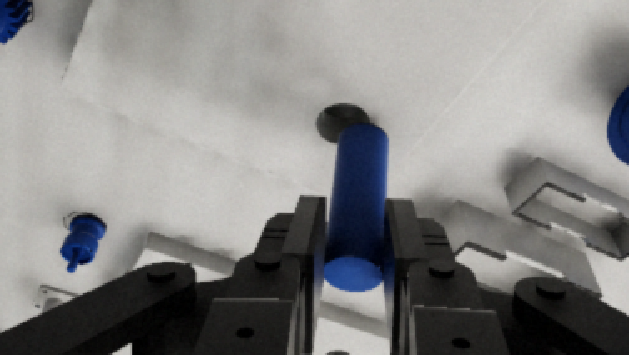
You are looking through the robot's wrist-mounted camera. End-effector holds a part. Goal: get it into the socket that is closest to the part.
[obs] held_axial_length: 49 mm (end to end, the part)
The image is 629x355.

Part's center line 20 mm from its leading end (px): x=359, y=188
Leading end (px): x=363, y=139
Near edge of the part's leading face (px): x=362, y=121
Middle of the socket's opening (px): x=343, y=124

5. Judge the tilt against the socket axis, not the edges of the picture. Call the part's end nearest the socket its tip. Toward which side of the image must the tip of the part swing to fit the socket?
Left
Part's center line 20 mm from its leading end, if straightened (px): x=366, y=185
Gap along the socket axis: 2.5 mm
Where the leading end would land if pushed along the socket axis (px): x=363, y=134
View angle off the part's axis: 45°

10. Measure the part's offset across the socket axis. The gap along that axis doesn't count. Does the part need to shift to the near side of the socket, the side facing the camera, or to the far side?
near

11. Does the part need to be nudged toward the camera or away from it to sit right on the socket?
Toward it

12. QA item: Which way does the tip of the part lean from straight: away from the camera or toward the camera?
The tip leans 3° toward the camera.

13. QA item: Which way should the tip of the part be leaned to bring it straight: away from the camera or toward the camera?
The tip should be leaned 3° away from the camera.
